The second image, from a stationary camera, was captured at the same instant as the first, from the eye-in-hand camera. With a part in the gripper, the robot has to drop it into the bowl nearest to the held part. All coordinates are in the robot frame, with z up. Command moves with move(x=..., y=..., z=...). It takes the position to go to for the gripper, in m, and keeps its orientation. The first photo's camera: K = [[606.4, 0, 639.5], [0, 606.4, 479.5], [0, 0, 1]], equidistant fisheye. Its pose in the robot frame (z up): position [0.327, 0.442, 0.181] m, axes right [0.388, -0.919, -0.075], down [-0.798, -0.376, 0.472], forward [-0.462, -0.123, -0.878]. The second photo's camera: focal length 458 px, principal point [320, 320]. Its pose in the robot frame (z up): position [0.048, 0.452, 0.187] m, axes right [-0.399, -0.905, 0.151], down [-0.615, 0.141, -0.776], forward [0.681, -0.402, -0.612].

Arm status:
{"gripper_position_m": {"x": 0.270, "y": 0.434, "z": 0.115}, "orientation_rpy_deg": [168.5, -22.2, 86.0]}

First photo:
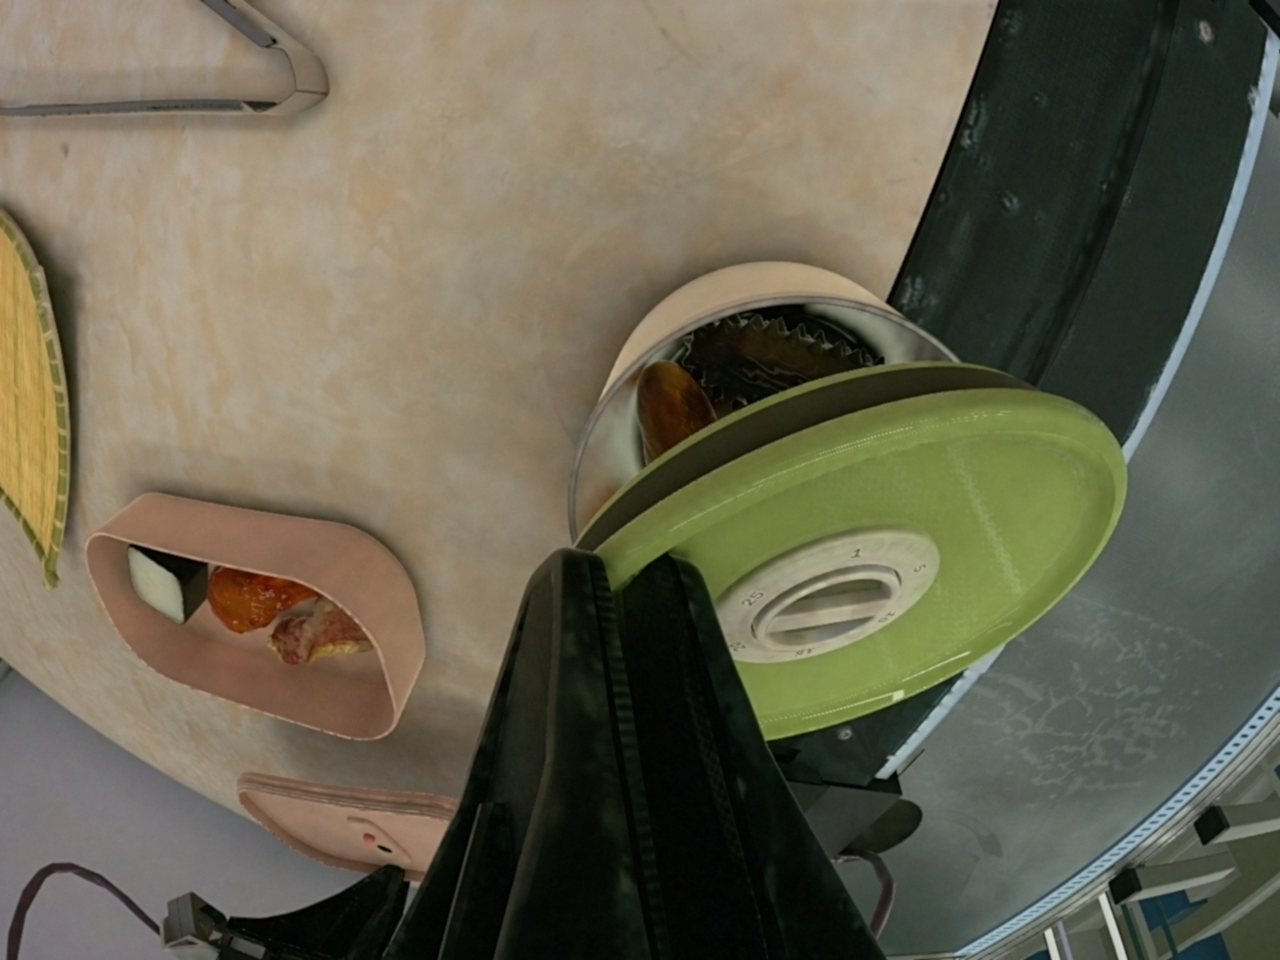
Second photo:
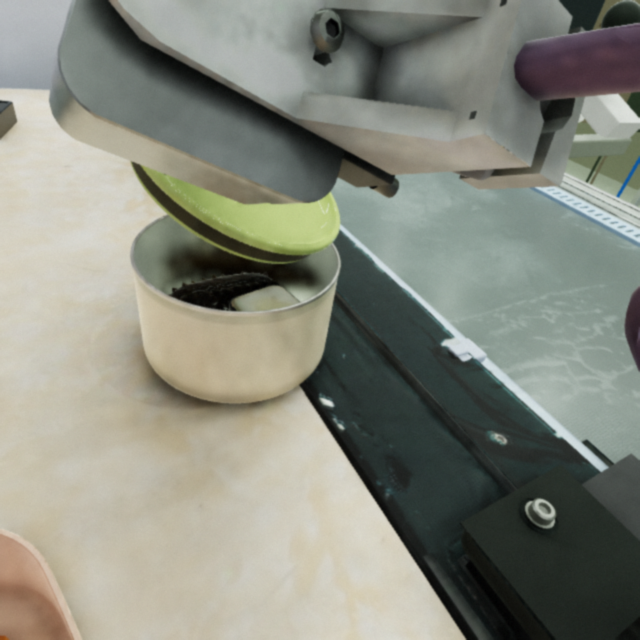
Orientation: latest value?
[168.5, -22.2, 86.0]
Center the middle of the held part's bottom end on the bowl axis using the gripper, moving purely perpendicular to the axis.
move(x=0.261, y=0.432, z=0.115)
